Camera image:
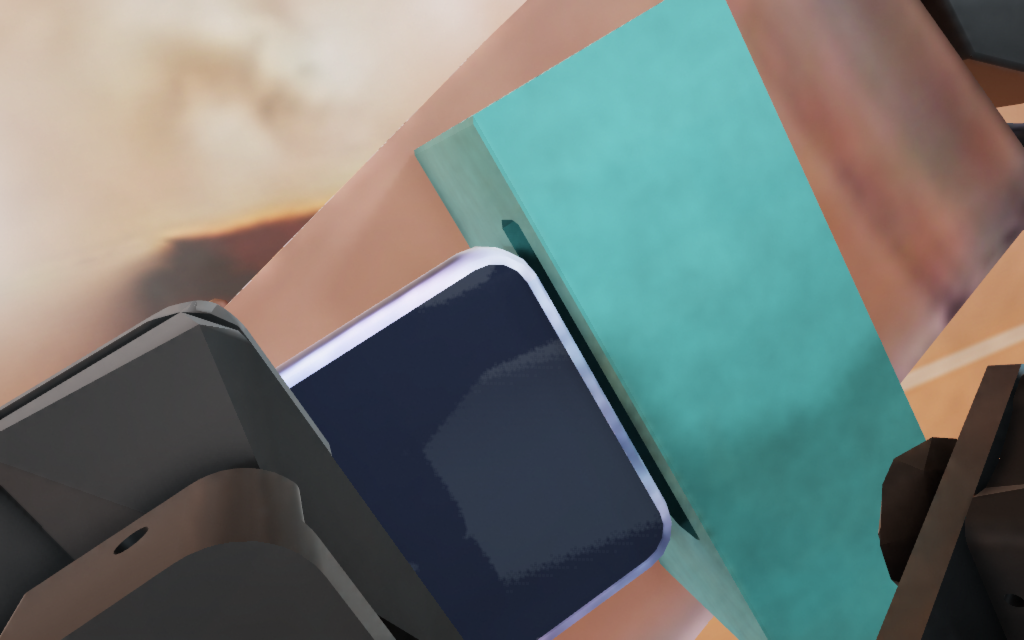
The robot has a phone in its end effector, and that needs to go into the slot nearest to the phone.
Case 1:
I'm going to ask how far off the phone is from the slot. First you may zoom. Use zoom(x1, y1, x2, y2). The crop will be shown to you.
zoom(270, 30, 840, 600)
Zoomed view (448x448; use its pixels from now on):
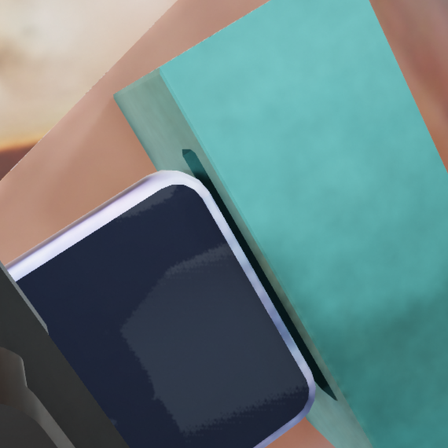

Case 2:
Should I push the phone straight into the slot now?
Not yet. Twist the phone 2° counterclockwise, as seen from its tail end. Then guide it straight in.
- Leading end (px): (257, 282)
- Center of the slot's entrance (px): (261, 279)
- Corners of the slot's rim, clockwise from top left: (178, 149), (193, 149), (339, 404), (316, 384)
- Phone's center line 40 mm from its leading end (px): (127, 372)
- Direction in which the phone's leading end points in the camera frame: [0.83, -0.54, 0.15]
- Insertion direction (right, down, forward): [0.82, -0.54, 0.16]
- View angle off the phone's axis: 79°
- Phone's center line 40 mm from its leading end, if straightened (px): (127, 373)
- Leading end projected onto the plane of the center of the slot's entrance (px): (261, 280)
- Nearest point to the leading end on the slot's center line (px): (257, 282)
